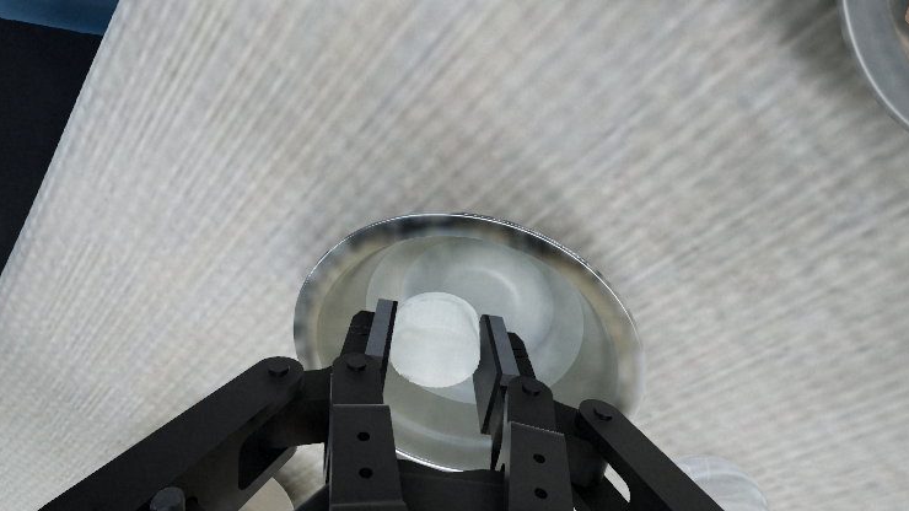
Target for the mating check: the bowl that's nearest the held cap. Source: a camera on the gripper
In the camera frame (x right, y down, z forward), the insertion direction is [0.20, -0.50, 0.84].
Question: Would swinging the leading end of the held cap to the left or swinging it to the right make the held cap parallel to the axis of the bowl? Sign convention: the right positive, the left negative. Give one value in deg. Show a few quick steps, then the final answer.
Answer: Leading end at (436, 325)
10 mm back along its center line: (435, 345)
If it were straight, that would be at (430, 343)
The difference has a component of 5.3 px to the right
At about 2.95 px/mm, that's 5.3 / 2.95 = 1.8 mm
Its back end leans asin(1.8 / 10) = 10° that way, so its leading end points to the left
Answer: 10
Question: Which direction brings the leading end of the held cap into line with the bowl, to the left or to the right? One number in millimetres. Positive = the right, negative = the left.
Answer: 12.6
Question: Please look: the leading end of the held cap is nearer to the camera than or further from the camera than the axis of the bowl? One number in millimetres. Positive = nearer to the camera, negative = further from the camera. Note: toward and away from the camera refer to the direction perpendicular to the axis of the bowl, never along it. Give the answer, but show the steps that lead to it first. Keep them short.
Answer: Leading end at (436, 325), bowl at (457, 374)
Gap along the axis ≈ 3.4 mm
Pushed straight in, it lands at (438, 319)
Its miss has a component of 47.3 px nearer to the camera
Scale that way ≈ 2.02 px/mm
Offset = 47.3 / 2.02 = 23.4 mm
Answer: 23.4
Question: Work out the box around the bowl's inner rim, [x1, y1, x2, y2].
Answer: [309, 233, 624, 477]
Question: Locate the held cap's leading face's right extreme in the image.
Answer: (478, 332)
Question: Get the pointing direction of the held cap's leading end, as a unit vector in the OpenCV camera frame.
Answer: [0.03, -0.60, 0.80]
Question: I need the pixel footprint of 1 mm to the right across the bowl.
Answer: 2.6
